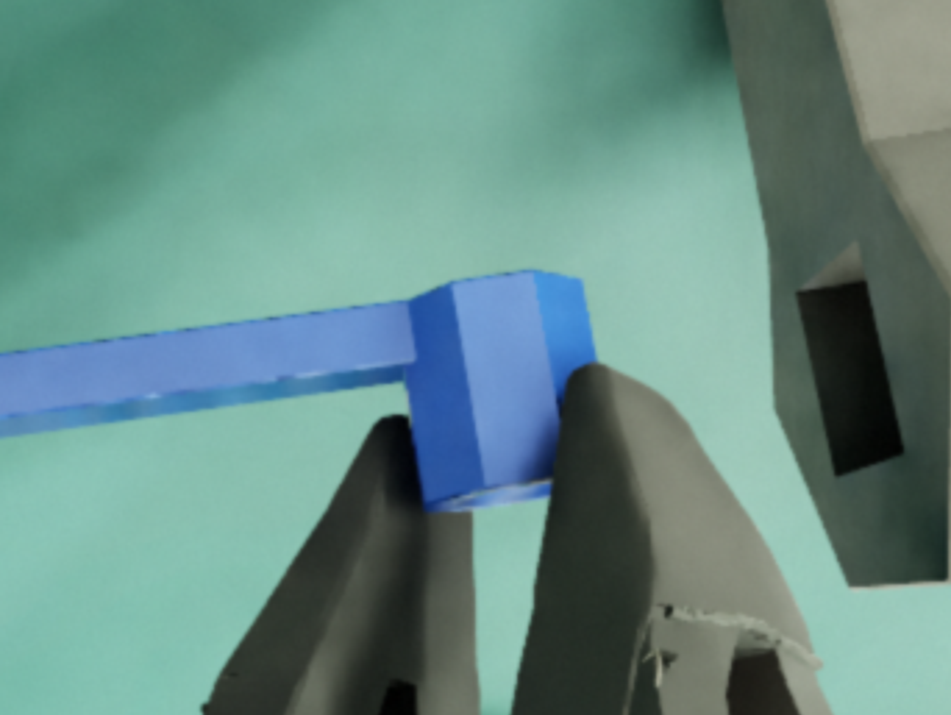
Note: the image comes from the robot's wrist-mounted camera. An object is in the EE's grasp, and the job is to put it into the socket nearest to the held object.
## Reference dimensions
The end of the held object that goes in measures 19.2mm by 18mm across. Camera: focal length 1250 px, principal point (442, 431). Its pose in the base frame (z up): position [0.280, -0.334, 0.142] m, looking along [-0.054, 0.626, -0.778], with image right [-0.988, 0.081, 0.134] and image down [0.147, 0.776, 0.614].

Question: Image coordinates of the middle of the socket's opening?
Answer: (845, 366)
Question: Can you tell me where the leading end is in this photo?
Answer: (593, 382)
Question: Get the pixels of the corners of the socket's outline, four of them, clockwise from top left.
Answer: (795, 292), (857, 239), (904, 453), (835, 477)
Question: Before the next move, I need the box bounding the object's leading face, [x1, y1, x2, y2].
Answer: [569, 271, 621, 486]
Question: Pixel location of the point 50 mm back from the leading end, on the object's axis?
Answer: (73, 462)
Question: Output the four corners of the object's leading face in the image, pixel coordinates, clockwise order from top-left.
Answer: (583, 271), (621, 473), (603, 486), (569, 301)
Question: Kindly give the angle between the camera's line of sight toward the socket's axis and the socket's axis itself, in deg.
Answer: 69 degrees
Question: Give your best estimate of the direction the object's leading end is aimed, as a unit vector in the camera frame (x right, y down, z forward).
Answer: [0.99, -0.15, 0.06]
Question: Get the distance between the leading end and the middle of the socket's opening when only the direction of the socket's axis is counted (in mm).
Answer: 24.5 mm
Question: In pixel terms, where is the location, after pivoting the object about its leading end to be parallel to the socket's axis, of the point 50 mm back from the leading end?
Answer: (75, 466)
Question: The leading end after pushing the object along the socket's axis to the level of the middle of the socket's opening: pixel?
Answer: (840, 342)
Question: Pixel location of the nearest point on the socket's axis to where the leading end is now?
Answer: (598, 406)
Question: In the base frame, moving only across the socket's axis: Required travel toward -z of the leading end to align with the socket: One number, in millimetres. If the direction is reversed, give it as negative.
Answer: -1.7
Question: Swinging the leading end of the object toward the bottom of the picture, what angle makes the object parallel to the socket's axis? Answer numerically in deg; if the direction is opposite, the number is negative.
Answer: 0
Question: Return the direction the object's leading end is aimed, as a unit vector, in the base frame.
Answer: [-1.00, 0.00, -0.01]
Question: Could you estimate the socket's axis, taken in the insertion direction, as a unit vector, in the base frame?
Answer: [-1.00, -0.02, 0.00]
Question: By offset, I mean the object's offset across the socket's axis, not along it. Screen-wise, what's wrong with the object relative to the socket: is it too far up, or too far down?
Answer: It's too far up on the screen.
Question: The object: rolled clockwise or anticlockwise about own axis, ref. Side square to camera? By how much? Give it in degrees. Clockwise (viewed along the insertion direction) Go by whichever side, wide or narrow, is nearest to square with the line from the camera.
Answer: anticlockwise, 10 degrees
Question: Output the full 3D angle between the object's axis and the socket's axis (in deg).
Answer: 1 degree
